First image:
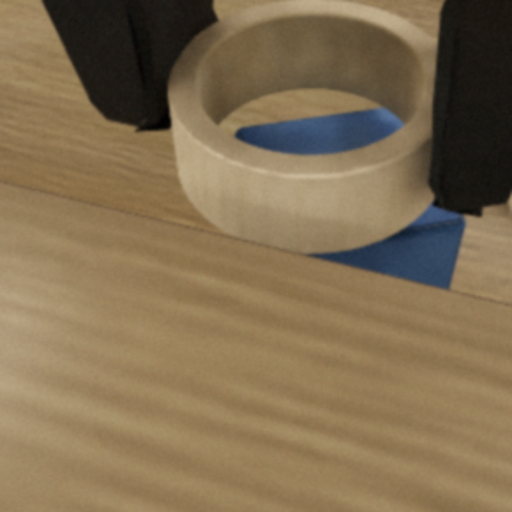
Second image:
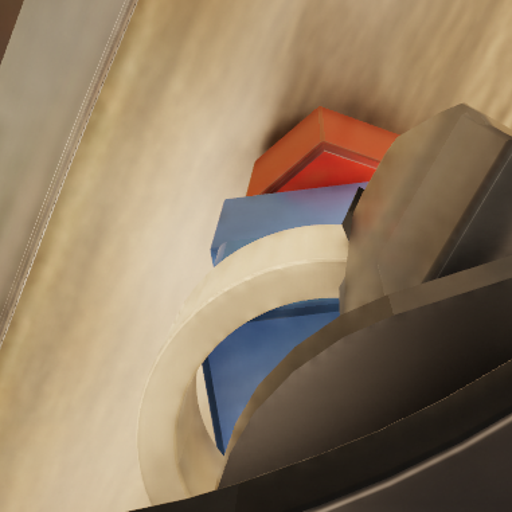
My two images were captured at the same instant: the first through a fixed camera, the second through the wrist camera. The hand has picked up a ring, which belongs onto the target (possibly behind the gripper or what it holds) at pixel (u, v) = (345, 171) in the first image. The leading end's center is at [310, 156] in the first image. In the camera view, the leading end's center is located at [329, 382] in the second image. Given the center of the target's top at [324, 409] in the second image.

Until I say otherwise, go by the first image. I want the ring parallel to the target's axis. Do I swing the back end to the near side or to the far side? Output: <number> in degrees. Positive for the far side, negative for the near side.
+2
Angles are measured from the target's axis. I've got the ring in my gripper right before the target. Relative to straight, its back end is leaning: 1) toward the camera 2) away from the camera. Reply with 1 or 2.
1
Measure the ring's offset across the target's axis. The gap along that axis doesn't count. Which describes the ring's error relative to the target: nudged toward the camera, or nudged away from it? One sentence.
It's nudged toward the camera.
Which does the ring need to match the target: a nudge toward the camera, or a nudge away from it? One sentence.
It needs a nudge away from the camera.
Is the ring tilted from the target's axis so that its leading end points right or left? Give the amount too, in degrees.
4 degrees right
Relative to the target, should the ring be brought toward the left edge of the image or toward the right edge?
It should be brought toward the right edge.
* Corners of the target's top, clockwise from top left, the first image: [231, 125], [400, 101], [472, 222], [279, 255]
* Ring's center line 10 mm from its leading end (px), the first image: [310, 105]
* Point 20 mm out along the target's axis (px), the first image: [358, 66]
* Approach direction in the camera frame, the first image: [-0.04, 0.74, 0.67]
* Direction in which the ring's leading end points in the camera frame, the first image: [0.03, 0.72, 0.69]
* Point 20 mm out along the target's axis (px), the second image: [329, 507]
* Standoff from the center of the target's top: 3.3 mm
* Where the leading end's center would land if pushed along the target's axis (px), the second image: [328, 369]
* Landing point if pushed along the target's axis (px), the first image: [309, 172]
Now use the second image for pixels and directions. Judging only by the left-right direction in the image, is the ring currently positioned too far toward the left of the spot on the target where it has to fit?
No
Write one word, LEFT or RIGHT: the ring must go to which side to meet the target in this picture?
LEFT
